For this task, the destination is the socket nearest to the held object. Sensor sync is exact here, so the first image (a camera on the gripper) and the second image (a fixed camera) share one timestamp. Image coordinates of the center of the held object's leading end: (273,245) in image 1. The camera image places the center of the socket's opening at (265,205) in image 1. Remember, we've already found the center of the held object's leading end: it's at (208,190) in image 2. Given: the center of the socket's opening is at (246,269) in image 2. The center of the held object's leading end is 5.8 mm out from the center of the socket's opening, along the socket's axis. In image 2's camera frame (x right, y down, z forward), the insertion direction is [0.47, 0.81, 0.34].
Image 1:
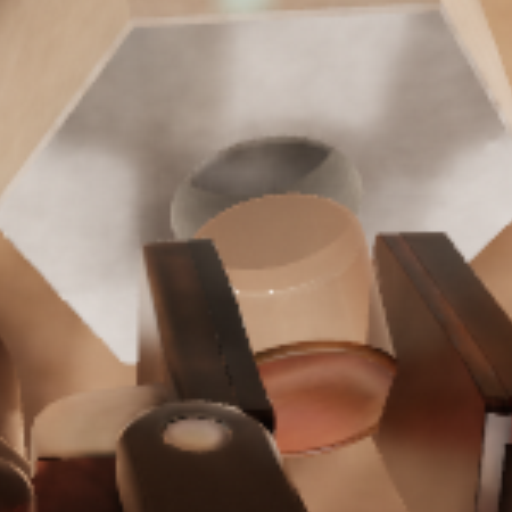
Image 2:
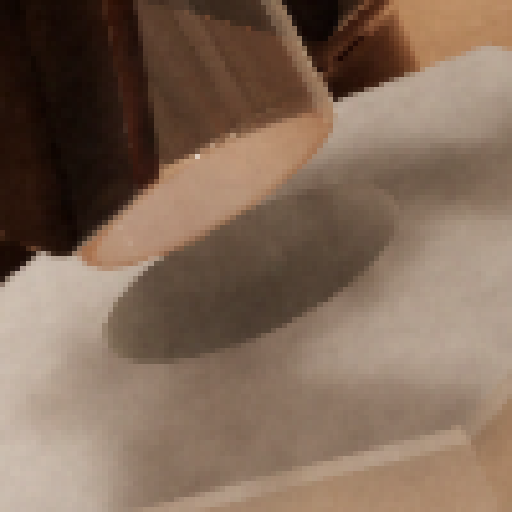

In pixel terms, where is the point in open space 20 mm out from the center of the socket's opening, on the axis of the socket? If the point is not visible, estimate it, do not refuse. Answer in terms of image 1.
(294,351)
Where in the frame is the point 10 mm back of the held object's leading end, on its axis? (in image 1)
(288,325)
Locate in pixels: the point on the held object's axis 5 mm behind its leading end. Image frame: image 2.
(167,122)
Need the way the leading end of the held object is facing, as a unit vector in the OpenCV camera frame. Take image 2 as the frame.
[0.55, 0.80, 0.25]
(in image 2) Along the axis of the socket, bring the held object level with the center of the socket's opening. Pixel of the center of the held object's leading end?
(246,269)
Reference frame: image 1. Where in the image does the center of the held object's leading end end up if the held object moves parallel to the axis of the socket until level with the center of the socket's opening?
(265,205)
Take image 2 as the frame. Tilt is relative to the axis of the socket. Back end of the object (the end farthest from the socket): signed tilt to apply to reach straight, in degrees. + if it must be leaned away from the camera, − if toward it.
-4°
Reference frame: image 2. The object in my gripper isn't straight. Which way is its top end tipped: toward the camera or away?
Away from the camera.
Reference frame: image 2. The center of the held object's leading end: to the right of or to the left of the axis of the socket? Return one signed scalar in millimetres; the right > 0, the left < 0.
0
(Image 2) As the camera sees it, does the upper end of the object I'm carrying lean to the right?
No
